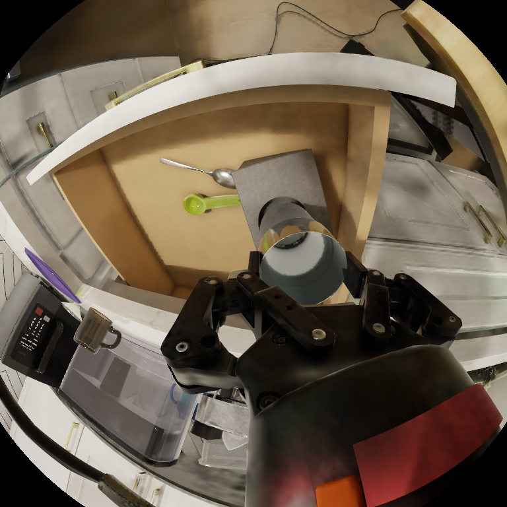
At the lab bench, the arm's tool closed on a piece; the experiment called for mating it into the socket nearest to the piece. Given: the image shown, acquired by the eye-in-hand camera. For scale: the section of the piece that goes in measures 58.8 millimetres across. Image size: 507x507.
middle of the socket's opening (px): (283, 222)
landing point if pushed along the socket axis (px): (285, 225)
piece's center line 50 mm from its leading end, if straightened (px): (287, 238)
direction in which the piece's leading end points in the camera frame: [-0.01, -0.47, 0.88]
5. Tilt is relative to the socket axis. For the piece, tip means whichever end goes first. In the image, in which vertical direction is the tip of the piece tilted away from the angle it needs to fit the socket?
Up
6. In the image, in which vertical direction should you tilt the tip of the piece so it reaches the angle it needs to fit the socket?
Down
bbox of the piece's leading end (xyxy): [262, 204, 307, 246]
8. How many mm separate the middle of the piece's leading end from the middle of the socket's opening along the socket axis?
Hard to tell from nearly end-on: probably 0 to 14 mm. A look from the side would settle it.
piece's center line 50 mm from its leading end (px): (293, 245)
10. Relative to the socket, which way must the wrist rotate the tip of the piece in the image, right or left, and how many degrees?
Right, 6 degrees
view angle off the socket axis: 12°
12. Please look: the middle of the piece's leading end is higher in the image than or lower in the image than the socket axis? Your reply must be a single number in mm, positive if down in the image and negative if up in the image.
+3.4
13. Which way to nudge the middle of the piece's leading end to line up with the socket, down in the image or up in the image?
up
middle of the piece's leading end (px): (285, 226)
